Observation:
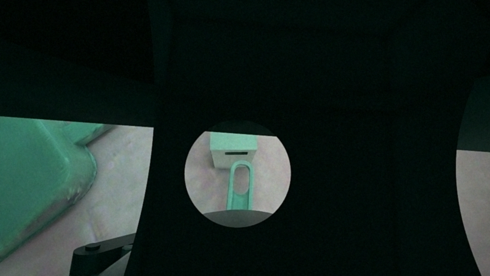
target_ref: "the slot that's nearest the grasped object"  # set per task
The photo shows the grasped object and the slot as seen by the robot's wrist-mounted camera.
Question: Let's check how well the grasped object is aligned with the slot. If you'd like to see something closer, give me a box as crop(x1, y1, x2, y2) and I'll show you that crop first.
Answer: crop(210, 120, 310, 220)
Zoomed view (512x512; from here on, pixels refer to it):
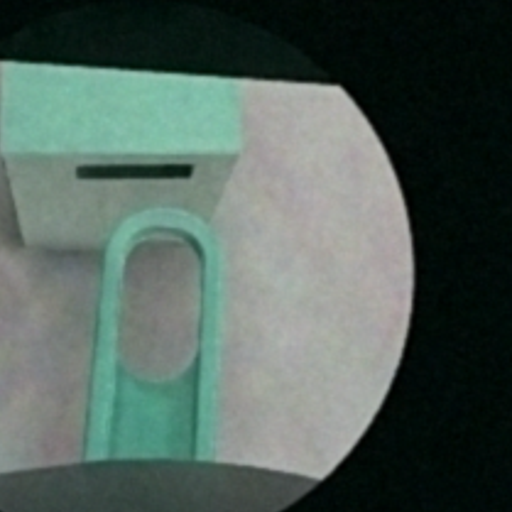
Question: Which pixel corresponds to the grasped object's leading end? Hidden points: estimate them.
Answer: [166, 211]
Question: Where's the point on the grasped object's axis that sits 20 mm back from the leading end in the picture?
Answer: [158, 325]
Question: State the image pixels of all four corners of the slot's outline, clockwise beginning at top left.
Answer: [75, 165], [195, 164], [191, 178], [76, 179]
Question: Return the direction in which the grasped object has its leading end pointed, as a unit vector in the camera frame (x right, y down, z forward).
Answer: [0.06, -0.93, 0.35]
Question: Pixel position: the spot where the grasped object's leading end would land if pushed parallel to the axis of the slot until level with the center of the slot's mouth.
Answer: [164, 157]
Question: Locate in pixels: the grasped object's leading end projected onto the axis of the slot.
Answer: [136, 224]
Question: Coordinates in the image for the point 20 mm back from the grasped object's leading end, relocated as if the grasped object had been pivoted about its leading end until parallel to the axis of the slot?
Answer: [169, 325]
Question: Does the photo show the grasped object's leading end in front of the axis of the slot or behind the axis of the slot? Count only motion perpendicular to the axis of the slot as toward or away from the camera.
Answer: In front
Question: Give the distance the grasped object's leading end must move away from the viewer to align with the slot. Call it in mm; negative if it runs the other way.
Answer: +9
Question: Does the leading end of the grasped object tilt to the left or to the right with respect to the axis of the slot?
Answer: Right
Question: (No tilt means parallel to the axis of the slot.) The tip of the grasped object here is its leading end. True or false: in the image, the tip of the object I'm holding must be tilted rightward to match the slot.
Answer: False
